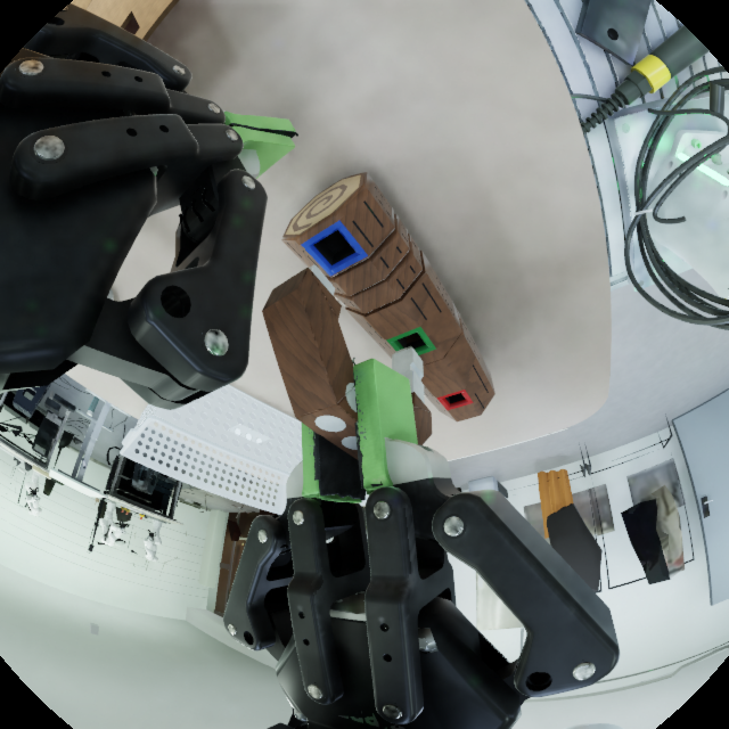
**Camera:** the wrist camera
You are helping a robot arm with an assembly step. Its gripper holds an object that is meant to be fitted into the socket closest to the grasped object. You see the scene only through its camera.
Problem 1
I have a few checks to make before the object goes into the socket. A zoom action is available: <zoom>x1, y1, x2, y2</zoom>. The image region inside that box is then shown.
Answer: <zoom>340, 280, 460, 400</zoom>
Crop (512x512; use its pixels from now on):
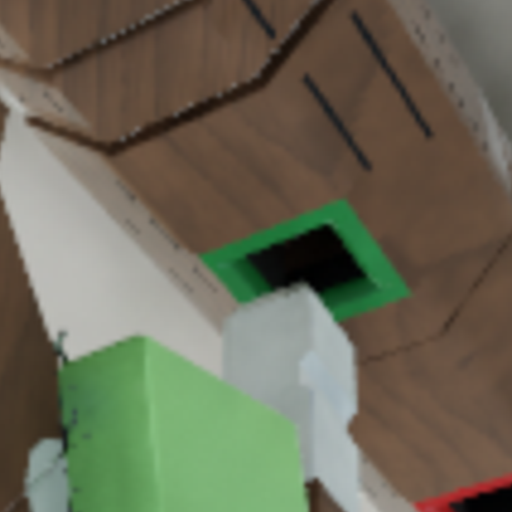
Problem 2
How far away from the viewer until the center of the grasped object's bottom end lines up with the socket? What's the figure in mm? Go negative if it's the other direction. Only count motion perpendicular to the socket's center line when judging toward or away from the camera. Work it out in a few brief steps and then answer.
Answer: Leading end at [288, 314], socket at [307, 275]
Gap along the axis ≈ 10.5 mm
Pushed straight in, it lands at [285, 250]
Its miss has a component of 26.1 px toward the viewer
Scale that way ≈ 5.16 px/mm
Offset = 26.1 / 5.16 = 5.1 mm
So: 5.1
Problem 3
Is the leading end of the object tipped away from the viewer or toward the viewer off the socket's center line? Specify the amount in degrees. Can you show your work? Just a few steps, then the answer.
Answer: Leading end at [288, 314]
10 mm back along its center line: [289, 374]
If it were straight, that would be at [292, 379]
The difference has a component of 4.3 px toward the viewer
At about 5.1 px/mm, that's 4.3 / 5.1 = 0.8 mm
Its back end leans asin(0.8 / 10) = 5° that way, so its leading end points away from the viewer
So: 5° away
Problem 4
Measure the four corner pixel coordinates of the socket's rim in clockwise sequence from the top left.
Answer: [234, 262], [331, 224], [378, 288], [284, 322]
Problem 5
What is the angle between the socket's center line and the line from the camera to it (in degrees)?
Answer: 49
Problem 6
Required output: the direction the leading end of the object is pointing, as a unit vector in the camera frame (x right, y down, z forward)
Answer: [0.09, -0.74, 0.67]
